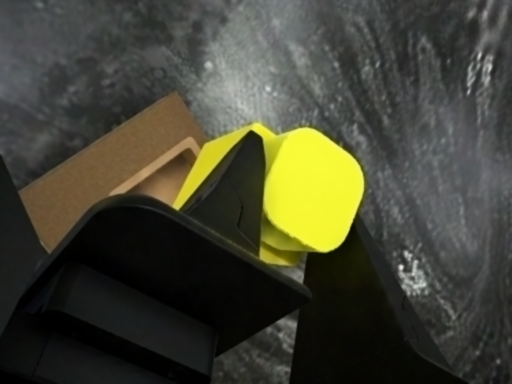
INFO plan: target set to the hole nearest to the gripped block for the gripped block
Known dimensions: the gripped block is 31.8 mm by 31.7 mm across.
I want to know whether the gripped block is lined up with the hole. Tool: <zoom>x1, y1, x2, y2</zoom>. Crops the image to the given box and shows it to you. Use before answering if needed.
<zoom>80, 50, 370, 340</zoom>
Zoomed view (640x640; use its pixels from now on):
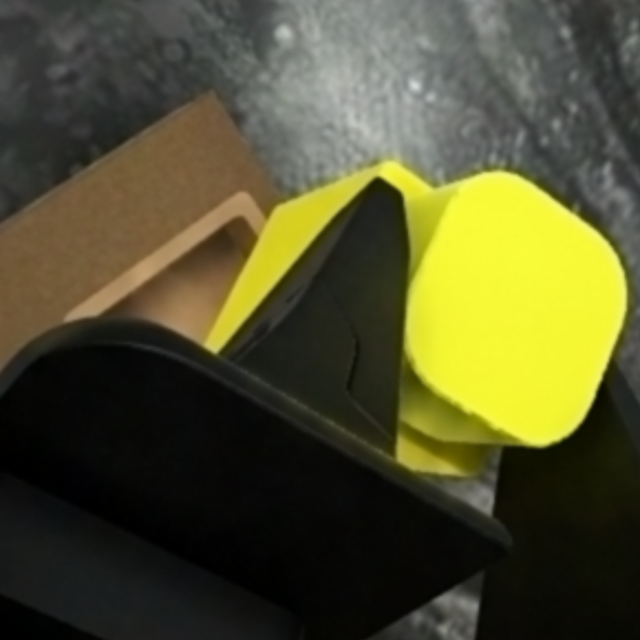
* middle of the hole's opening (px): [221, 344]
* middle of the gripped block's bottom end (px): [315, 335]
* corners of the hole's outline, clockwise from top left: [86, 323], [241, 211], [341, 362], [201, 480]
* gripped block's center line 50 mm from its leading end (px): [486, 312]
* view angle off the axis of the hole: 21 deg
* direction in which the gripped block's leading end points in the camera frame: [-0.48, 0.07, 0.87]
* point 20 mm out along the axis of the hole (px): [263, 346]
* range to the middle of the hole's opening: 20.3 cm
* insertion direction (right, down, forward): [-0.49, 0.01, 0.87]
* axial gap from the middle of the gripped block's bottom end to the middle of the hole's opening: 33.6 mm
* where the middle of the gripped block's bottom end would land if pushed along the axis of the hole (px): [238, 333]
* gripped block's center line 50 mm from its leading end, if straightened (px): [492, 337]

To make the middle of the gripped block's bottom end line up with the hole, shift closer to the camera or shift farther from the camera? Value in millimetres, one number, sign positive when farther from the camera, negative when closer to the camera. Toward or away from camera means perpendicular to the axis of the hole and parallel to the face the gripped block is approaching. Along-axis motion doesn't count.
-3.4

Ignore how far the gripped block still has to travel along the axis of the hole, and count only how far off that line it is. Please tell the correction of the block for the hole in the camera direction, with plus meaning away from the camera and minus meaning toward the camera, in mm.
-3.4 mm

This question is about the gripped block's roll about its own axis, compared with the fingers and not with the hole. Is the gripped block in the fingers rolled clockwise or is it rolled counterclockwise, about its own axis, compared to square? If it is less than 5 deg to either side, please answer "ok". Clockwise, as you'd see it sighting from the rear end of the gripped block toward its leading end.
ok

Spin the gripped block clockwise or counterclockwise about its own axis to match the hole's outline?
clockwise

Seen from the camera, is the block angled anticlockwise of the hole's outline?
Yes

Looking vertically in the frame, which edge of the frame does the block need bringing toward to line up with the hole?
The bottom edge

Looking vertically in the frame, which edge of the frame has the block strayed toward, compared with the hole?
The top edge

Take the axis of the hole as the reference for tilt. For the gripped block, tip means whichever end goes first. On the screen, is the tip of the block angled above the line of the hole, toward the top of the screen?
No

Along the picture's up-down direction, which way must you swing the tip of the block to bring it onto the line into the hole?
Upward
